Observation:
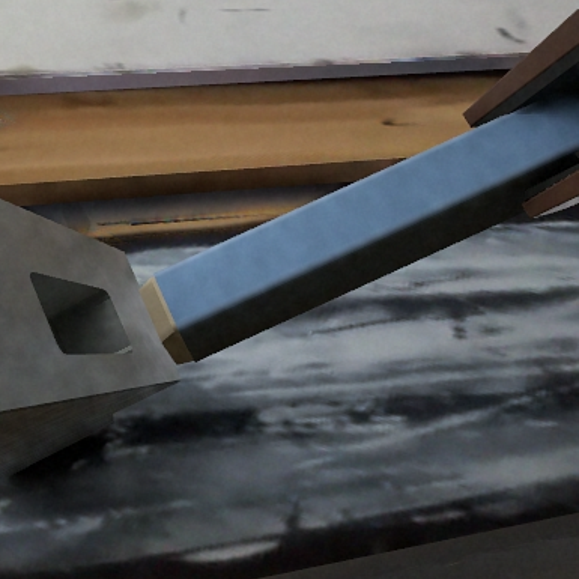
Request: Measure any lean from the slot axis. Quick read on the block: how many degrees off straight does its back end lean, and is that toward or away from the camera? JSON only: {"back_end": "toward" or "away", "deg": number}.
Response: {"back_end": "away", "deg": 13}

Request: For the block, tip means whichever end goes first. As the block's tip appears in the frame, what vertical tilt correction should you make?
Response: Tip tilted down

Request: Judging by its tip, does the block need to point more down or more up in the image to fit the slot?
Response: down

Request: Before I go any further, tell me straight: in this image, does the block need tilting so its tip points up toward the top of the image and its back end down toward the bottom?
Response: No

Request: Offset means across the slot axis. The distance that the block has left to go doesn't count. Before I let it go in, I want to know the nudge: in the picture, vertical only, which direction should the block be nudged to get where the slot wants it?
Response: Up

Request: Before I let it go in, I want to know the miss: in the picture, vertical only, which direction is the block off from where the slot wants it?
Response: Down

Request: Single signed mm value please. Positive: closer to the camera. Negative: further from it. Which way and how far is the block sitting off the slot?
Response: -22.3

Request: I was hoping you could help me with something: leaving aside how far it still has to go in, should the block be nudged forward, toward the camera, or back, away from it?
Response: forward

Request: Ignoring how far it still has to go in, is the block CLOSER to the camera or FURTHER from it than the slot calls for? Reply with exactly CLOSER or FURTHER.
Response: FURTHER
